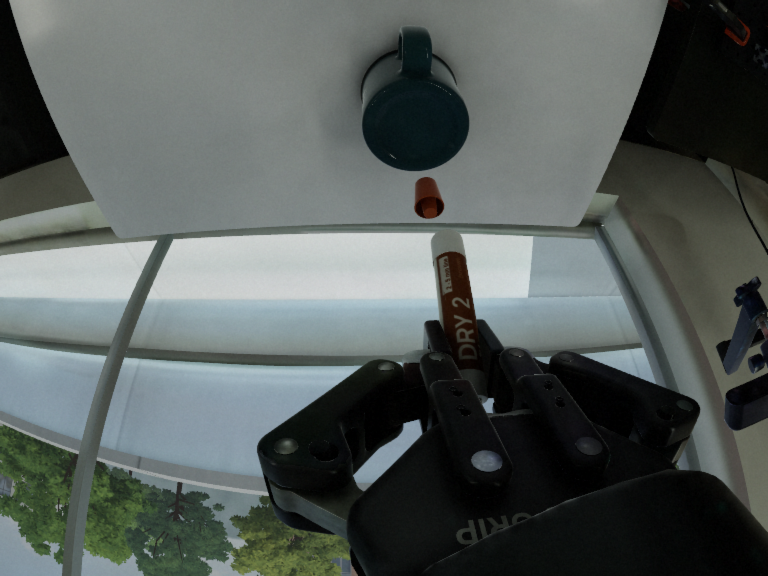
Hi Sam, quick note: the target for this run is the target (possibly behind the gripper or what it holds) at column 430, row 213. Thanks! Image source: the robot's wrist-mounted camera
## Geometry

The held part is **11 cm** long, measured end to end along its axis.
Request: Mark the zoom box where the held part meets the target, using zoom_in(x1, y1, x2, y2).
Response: zoom_in(360, 150, 500, 290)
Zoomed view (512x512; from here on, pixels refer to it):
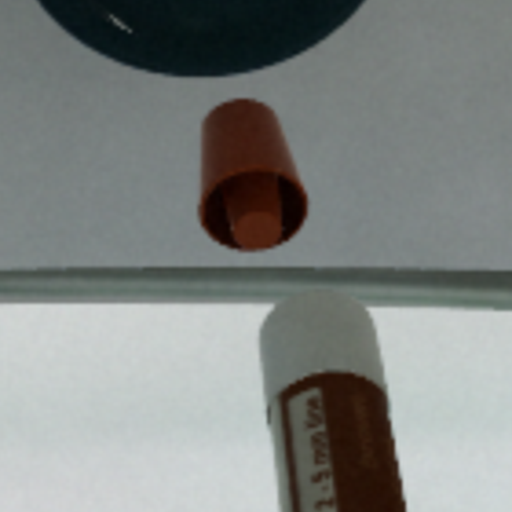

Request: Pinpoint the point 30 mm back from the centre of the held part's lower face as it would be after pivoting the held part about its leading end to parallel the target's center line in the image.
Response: [344, 488]

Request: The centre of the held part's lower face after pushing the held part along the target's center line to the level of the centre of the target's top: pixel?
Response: [292, 207]

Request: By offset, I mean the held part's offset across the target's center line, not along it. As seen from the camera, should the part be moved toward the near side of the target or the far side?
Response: far

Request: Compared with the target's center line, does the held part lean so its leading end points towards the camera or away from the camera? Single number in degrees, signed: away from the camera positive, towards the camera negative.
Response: 1

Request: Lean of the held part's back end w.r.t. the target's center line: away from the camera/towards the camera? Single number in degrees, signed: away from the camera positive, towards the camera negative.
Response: -1

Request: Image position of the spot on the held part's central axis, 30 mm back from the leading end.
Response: [340, 487]

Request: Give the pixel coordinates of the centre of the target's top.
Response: [257, 231]

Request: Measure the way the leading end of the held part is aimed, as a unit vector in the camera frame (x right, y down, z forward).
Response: [0.00, -0.79, 0.61]

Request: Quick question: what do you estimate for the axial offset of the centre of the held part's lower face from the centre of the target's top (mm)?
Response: 28.5 mm

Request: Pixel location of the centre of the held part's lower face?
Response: [315, 330]
